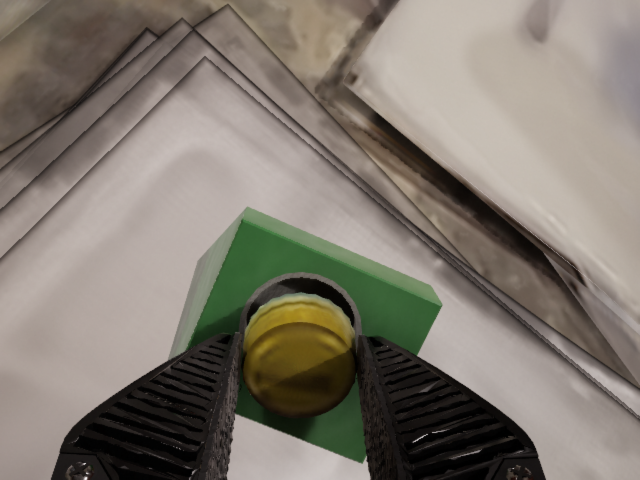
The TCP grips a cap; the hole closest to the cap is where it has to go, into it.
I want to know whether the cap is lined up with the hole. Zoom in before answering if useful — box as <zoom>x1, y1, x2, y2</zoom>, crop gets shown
<zoom>190, 220, 430, 460</zoom>
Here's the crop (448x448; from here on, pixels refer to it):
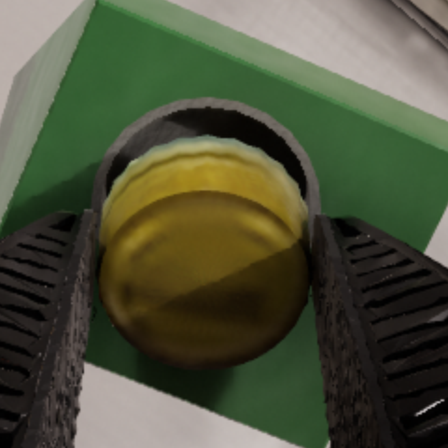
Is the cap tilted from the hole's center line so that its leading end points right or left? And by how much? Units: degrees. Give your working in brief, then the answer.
Leading end at (204,229)
10 mm back along its center line: (204,268)
If it were straight, that would be at (204,257)
The difference has a component of 0.0 px left
At about 7.78 px/mm, that's 0.0 / 7.78 = 0.0 mm
Its back end leans asin(0.0 / 10) = 0° that way
=> 0 deg
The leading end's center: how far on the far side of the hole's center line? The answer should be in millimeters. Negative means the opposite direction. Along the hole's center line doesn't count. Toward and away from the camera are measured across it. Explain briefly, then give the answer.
Leading end at (204,229), hole at (206,208)
Gap along the axis ≈ 3.4 mm
Pushed straight in, it lands at (205,220)
Its miss has a component of 11.9 px away from the camera
Scale that way ≈ 6.85 px/mm
Offset = 11.9 / 6.85 = 1.7 mm
=> 1.7
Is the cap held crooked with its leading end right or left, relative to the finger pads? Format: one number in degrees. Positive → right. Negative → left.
1
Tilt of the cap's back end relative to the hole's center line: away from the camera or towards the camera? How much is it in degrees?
Away, 9 deg
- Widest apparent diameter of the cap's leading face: 209 px
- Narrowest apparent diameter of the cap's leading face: 182 px
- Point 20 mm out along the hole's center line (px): (205,264)
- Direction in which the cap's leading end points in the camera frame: [-0.02, -0.37, 0.93]
